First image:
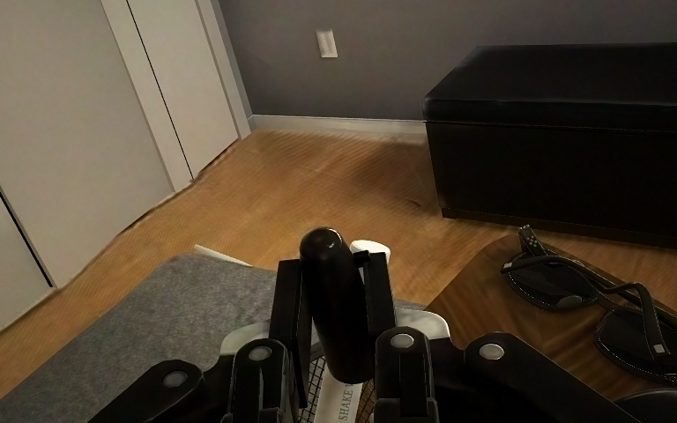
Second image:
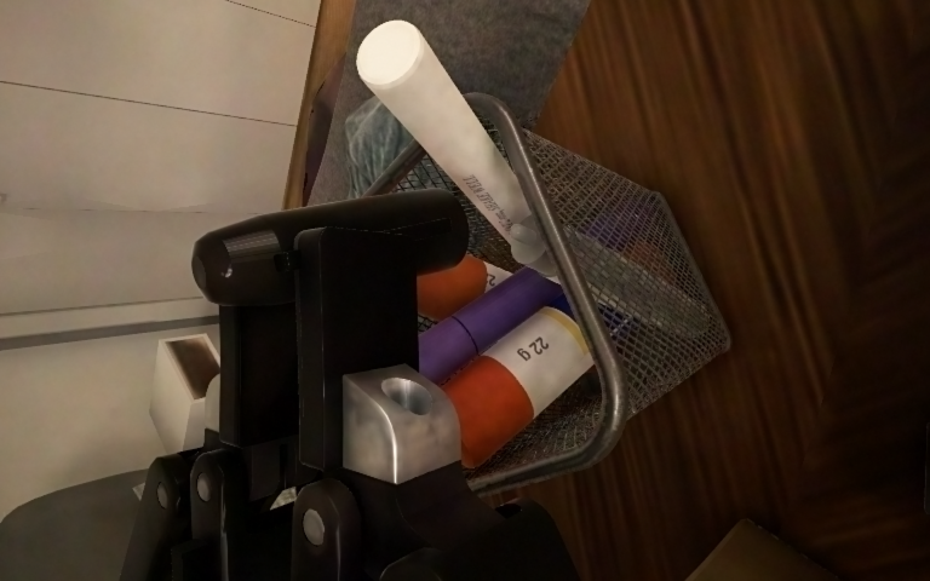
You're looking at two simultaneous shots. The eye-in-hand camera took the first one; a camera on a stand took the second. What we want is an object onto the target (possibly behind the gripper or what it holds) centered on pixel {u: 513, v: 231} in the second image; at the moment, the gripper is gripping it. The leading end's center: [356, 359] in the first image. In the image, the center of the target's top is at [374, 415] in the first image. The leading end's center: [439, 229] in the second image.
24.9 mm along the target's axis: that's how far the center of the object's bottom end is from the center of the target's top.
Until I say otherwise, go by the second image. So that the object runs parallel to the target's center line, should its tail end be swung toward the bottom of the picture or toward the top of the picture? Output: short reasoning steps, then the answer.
Leading end at [439, 229]
50 mm back along its center line: [215, 270]
If it were straight, that would be at [203, 224]
The difference has a component of 45.4 px toward the bottom of the picture
At about 6.26 px/mm, that's 45.4 / 6.26 = 7.3 mm
Its tail end leans asin(7.3 / 50) = 8° that way, so its leading end points toward the top of the picture
Final answer: Up

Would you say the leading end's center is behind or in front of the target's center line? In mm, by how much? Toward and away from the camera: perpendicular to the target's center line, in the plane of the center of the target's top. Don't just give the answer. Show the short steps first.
The second image: leading end at [439, 229], target at [513, 231]
The first image: leading end at [356, 359], target at [374, 415]
Let g be the gap along the axis, d the offset away from the second image's camera, and s the offset downward in the second image
s ≈ -0.1 mm
In the second image it looks 16.4 mm out along the axis: 0.67 g + 0.75 d = 16.4
In the first image it looks 0.2 mm across the axis (right is positive): -0.96 d - 0.28 s = 0.2
Solving: g = 24.7 mm, d = -0.2 mm
Final answer: 0.2 mm in front

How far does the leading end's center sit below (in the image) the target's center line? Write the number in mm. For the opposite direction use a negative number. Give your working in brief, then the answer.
Leading end at [439, 229], target at [513, 231]
Gap along the axis ≈ 24.9 mm
Pushed straight on, it lands at [513, 231]
Its miss has a component of 0.6 px toward the top of the picture
Scale that way ≈ 3.92 px/mm
Offset = 0.6 / 3.92 = 0.2 mm
Final answer: -0.2

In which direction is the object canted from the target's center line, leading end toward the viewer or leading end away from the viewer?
Away

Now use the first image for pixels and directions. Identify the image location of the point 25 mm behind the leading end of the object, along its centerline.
[340, 306]

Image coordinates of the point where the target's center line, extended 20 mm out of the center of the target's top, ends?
[359, 371]

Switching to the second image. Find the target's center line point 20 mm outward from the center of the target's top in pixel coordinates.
[455, 230]

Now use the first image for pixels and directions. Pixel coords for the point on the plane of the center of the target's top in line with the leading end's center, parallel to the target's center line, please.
[375, 414]
